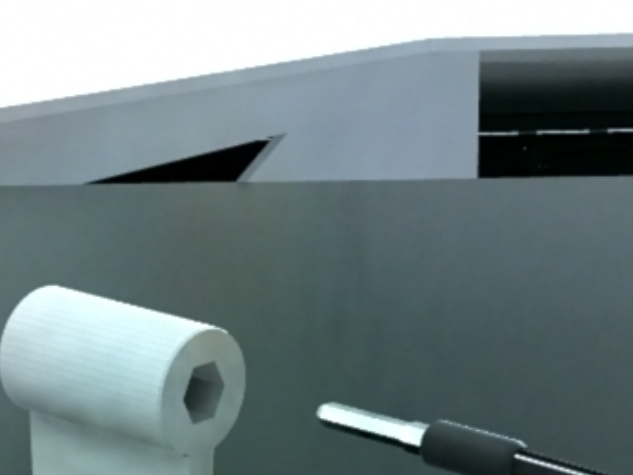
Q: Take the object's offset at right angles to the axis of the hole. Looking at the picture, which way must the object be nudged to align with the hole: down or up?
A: Down
